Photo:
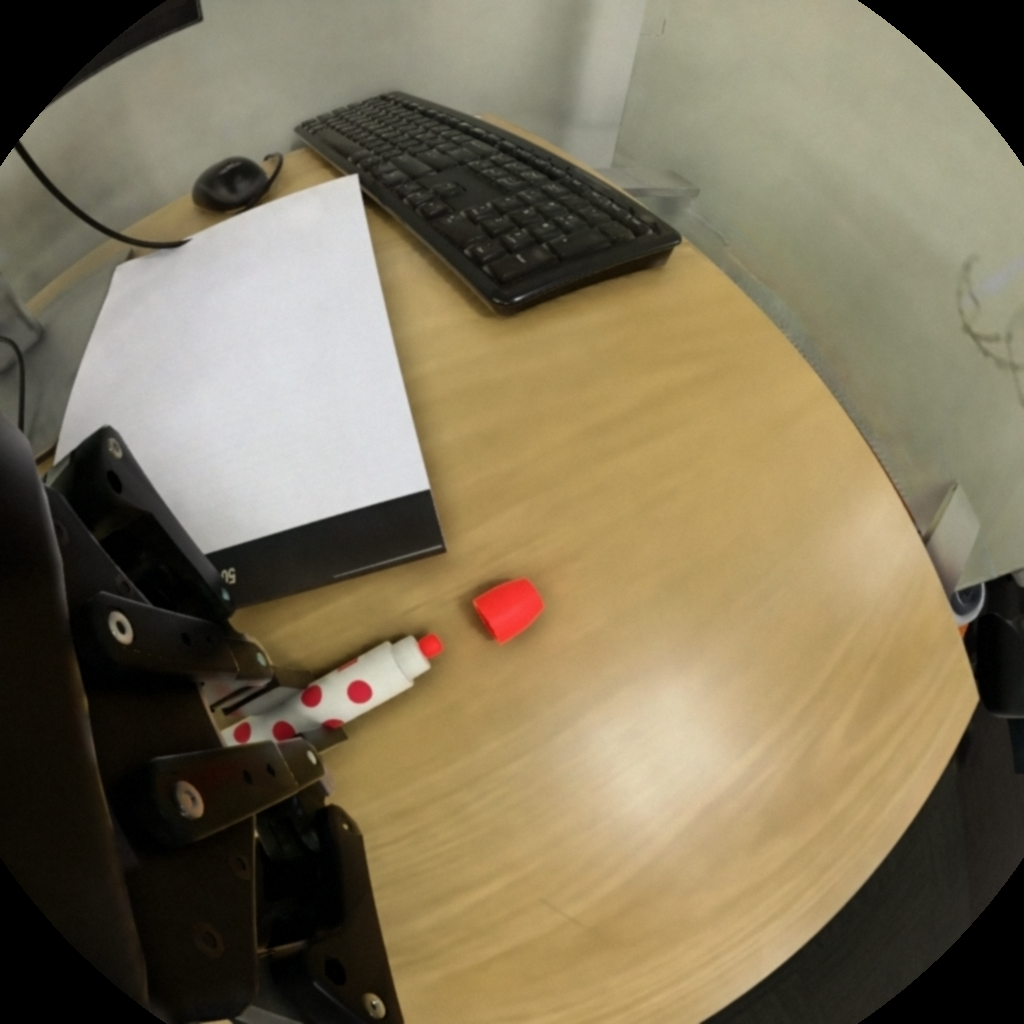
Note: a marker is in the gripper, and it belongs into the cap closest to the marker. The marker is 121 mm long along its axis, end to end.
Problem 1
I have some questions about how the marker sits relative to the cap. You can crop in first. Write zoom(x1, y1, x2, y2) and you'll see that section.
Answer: zoom(320, 490, 570, 740)
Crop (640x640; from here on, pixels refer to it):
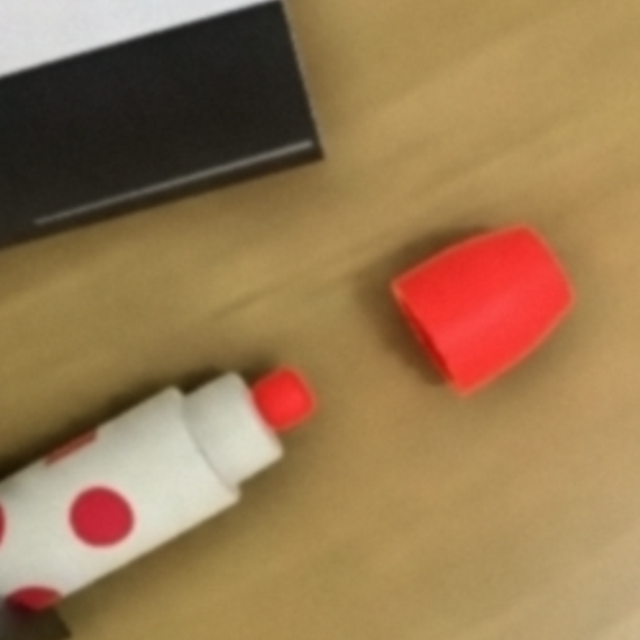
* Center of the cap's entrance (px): [426, 339]
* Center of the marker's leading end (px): [305, 385]
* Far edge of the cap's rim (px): [422, 341]
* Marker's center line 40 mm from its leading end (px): [47, 531]
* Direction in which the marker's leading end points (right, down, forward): [0.84, -0.48, 0.27]
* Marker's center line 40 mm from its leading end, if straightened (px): [47, 531]
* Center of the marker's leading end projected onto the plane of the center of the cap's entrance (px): [414, 320]

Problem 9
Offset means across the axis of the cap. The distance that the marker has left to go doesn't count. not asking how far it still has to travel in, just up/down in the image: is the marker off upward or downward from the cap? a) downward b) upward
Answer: b

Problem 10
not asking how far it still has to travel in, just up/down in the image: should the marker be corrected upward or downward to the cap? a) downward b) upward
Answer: a

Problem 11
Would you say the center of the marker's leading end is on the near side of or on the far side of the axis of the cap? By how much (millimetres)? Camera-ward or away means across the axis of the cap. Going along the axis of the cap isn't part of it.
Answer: Hard to tell from this view: somewhere between 4 mm to the near side and 12 mm to the far side. A closer look or another angle would help.

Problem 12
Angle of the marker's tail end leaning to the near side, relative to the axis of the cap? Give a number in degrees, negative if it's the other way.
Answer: 0
